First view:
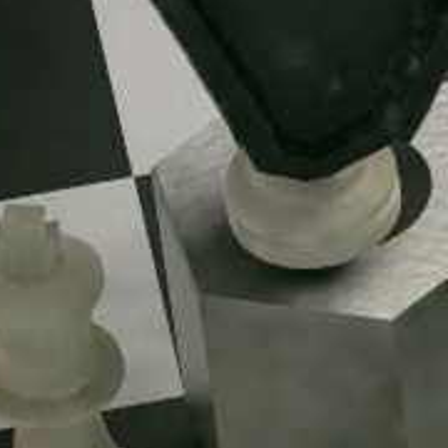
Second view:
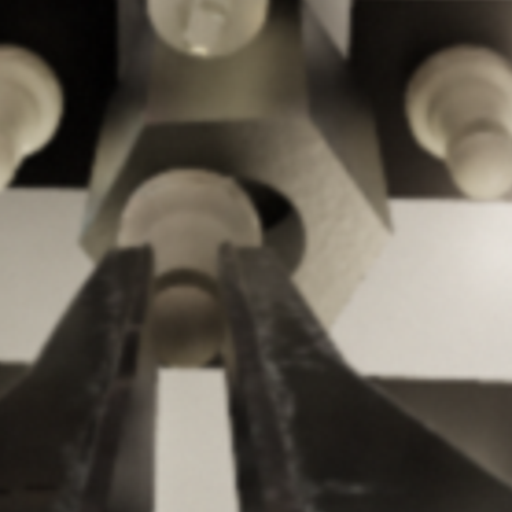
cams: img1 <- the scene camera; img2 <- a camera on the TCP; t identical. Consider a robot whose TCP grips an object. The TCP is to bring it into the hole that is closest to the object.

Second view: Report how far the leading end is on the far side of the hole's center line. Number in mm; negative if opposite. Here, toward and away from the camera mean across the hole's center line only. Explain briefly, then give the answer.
The second view: leading end at (190, 228), hole at (233, 240)
The first view: leading end at (315, 210), hole at (341, 189)
Let g be the gap along the axis, d the offset away from the second view's camera, and s the offset to the right in the second view
s ≈ -5.0 mm
In the second view it looks -1.2 mm out along the axis: 0.52 g + 0.85 d + 0.03 s = -1.2
In the first view it looks -1.7 mm out along the axis: 0.72 g + 0.04 d + 0.69 s = -1.7
Solving: g = 2.6 mm, d = -2.8 mm
=> -2.8
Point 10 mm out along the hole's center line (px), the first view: (331, 111)
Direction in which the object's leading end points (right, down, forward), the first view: [0.19, 0.72, 0.66]
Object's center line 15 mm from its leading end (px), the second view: (185, 299)
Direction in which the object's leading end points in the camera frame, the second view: [0.07, -0.44, 0.90]
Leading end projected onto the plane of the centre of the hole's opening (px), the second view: (191, 217)
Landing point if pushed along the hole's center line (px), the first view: (318, 231)
